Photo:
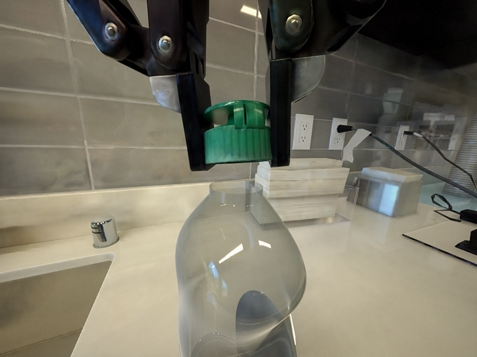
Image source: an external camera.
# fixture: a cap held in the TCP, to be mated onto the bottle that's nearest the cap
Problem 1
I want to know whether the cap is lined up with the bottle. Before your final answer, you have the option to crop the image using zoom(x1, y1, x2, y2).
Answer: zoom(170, 80, 320, 230)
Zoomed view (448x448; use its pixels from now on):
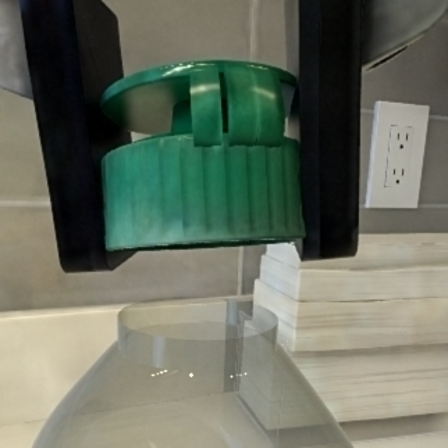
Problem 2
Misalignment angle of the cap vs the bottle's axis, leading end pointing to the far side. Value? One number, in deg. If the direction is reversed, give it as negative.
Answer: -9
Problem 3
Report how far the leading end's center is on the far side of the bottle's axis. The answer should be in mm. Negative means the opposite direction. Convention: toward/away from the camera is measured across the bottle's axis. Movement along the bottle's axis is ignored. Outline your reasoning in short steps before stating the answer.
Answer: Leading end at [209, 245], bottle at [197, 342]
Gap along the axis ≈ 14.3 mm
Pushed straight on, it lands at [207, 339]
Its miss has a component of 3.3 px to the far side
Scale that way ≈ 2.13 px/mm
Offset = 3.3 / 2.13 = 1.5 mm
Answer: +1.5
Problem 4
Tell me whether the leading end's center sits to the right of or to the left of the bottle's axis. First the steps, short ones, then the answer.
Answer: Leading end at [209, 245], bottle at [197, 342]
Gap along the axis ≈ 14.3 mm
Pushed straight on, it lands at [207, 339]
Its miss has a component of 9.5 px right
Scale that way ≈ 6.71 px/mm
Offset = 9.5 / 6.71 = 1.4 mm
Answer: Right
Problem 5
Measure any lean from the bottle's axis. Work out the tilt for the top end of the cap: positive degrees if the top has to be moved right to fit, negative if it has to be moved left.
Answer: +5°
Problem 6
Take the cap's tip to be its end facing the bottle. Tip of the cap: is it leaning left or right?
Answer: Right.
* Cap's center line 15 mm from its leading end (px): [204, 140]
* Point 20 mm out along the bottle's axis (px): [201, 205]
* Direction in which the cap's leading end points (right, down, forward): [0.06, 1.00, 0.06]
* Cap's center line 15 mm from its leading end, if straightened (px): [213, 137]
